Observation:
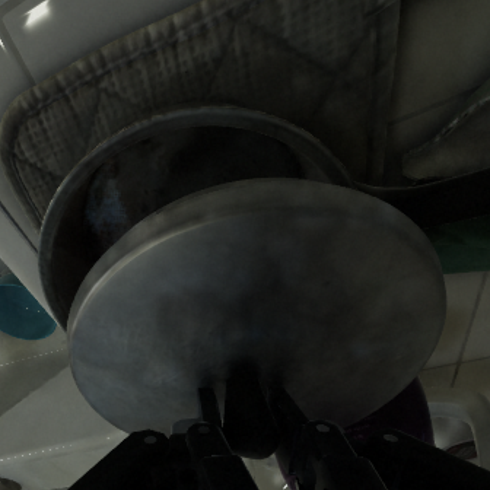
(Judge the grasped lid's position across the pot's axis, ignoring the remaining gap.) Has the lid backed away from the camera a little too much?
Yes

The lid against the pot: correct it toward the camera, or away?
toward the camera

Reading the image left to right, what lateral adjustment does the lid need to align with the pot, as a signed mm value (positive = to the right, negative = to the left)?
-17.0 mm

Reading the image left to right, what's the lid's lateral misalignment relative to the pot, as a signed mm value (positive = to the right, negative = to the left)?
+17.0 mm
